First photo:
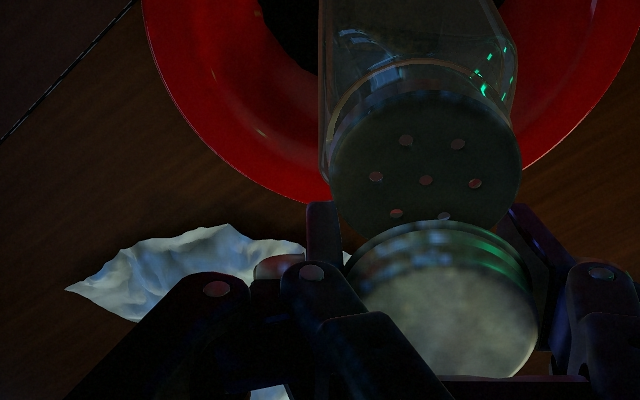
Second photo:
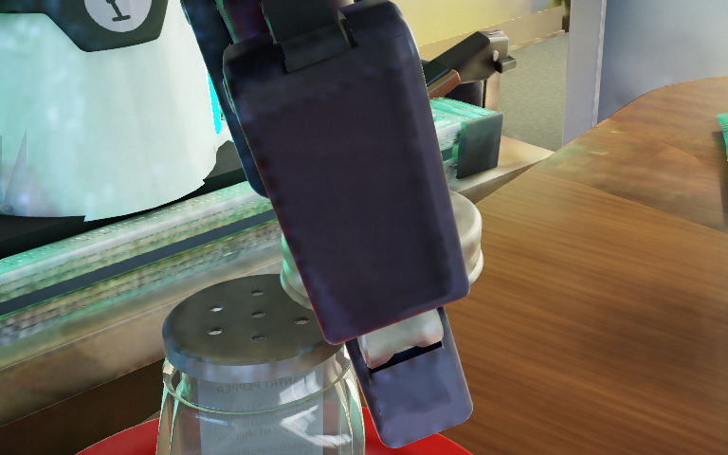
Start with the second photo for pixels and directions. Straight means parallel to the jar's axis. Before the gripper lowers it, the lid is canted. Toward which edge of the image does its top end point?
Left
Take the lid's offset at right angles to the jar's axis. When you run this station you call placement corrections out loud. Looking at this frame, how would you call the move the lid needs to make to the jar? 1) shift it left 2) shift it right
1
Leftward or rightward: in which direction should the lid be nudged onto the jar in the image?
Leftward
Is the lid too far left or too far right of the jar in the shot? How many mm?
Right, 28 mm
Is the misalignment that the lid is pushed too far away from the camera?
Yes
